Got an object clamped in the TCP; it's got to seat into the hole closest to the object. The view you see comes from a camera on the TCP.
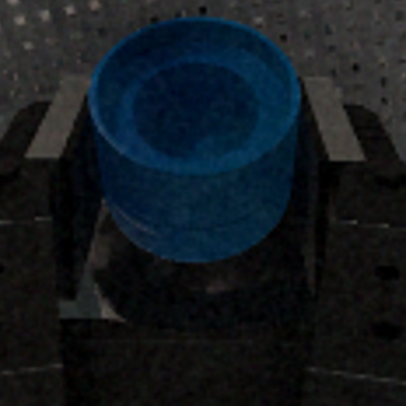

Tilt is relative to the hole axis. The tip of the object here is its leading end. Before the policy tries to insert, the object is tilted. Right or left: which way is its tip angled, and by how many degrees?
Left, 6 degrees
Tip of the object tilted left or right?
Left
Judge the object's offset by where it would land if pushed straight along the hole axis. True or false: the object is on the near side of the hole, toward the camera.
True
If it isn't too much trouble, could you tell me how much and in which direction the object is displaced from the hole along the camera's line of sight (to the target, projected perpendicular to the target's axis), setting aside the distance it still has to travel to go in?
3.6 mm toward the camera
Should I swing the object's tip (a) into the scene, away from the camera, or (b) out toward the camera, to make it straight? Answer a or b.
b
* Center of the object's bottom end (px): (198, 183)
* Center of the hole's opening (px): (239, 225)
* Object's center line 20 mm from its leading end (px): (195, 106)
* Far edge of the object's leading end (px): (189, 112)
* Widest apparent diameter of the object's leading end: 185 px
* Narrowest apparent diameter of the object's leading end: 154 px
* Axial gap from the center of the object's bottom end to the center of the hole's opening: 0.0133 m
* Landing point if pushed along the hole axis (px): (210, 244)
